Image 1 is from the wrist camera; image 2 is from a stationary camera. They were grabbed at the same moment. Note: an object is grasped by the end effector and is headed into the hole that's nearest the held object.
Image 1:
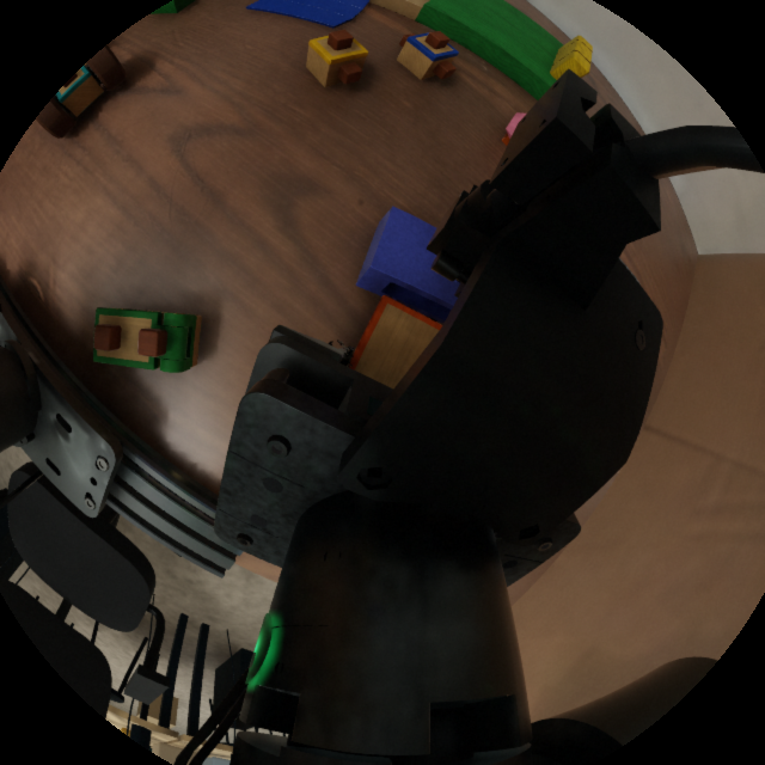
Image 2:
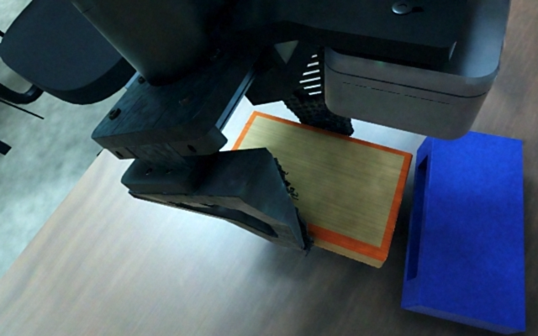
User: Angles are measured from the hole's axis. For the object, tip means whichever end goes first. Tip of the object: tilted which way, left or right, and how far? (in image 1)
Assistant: 9° to the right

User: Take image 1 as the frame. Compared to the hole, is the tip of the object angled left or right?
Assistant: Right.

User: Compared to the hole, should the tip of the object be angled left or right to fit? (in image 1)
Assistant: Left.

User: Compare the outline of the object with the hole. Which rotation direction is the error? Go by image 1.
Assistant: Counterclockwise

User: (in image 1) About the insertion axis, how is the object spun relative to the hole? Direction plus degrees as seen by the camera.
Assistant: CCW 10°

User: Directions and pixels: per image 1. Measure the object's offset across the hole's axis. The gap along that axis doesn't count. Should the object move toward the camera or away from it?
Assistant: away
